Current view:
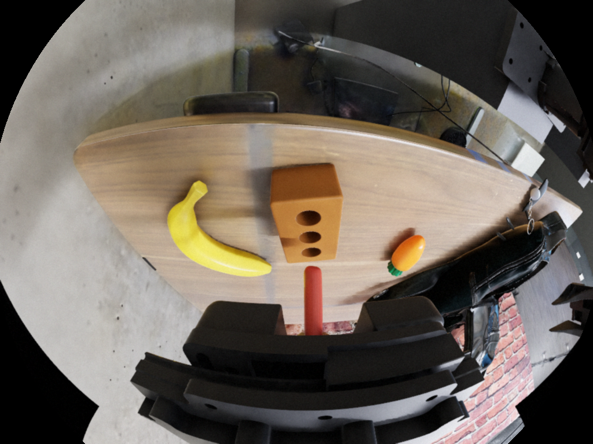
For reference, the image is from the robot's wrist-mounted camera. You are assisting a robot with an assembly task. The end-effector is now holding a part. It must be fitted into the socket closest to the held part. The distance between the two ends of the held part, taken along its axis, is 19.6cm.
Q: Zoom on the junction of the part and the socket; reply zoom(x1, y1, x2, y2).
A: zoom(230, 210, 380, 360)
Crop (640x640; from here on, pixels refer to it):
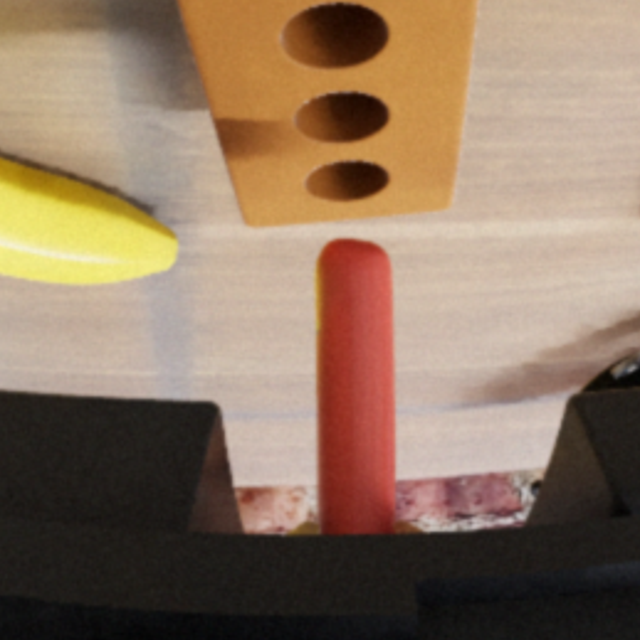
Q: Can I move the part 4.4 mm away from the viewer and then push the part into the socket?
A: Not yet. That move goes the wrong way. Tilt the part's tail end 7.9 degrees to the right, pivoting on its leading end. Shift the part 4.4 mm toward the viewer. Then guide it straight in.
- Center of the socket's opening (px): [341, 118]
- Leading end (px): [352, 244]
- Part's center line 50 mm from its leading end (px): [334, 492]
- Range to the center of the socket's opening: 19.0 cm
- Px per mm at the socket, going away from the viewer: 2.6
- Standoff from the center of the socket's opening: 27.3 mm
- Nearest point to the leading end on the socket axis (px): [352, 235]
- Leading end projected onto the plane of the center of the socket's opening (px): [342, 130]
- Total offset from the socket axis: 4.4 mm
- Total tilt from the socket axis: 8.0 degrees
